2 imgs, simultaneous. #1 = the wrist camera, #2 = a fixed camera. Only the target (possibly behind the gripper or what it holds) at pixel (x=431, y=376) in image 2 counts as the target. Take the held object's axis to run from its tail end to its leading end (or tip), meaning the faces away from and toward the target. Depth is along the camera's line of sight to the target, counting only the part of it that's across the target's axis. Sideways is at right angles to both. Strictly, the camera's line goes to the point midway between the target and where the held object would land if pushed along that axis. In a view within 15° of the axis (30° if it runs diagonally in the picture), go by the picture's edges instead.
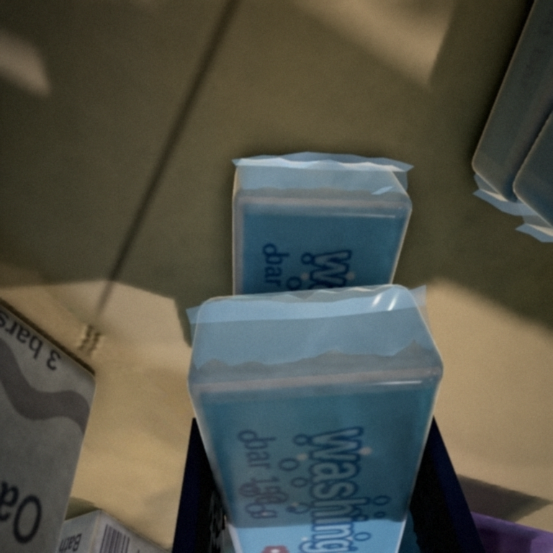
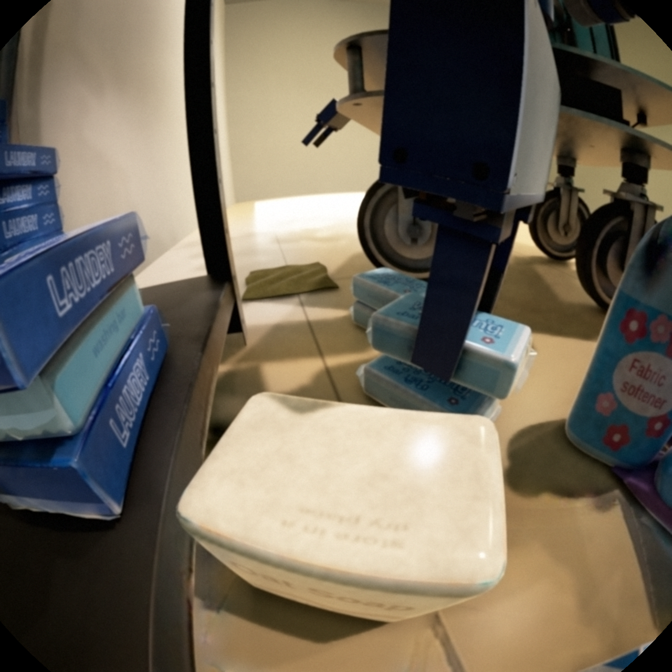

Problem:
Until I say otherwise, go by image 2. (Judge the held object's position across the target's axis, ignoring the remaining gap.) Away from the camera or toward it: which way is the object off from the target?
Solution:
toward
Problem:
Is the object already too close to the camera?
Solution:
Yes
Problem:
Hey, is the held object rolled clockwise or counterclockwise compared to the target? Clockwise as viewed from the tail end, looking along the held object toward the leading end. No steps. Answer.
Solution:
counterclockwise
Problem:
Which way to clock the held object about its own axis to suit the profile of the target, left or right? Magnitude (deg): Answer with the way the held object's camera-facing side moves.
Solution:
left, 6.9°
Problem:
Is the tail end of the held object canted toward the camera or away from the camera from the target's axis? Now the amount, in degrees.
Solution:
toward, 0.2°
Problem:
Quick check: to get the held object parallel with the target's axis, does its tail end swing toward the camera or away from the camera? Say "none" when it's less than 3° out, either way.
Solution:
none
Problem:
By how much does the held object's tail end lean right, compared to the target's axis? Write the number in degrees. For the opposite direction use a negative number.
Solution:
-0.3
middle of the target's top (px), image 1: [309, 329]
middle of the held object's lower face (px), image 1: [307, 408]
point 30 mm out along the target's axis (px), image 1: [320, 404]
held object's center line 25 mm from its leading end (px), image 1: [316, 489]
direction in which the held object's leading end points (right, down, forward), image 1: [-0.04, -0.59, 0.81]
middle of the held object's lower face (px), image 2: [448, 357]
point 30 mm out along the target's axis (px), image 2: [436, 341]
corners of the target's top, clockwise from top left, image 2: [363, 364], [402, 341], [500, 387], [470, 424]
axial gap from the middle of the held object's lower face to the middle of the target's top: 22.9 mm
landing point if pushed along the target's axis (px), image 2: [443, 383]
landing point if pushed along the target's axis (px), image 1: [301, 353]
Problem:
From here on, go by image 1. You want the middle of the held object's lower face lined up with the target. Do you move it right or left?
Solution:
right
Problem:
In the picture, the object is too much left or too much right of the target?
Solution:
Too much left
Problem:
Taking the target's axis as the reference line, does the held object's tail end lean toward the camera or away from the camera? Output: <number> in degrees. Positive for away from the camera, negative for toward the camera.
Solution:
-0.2
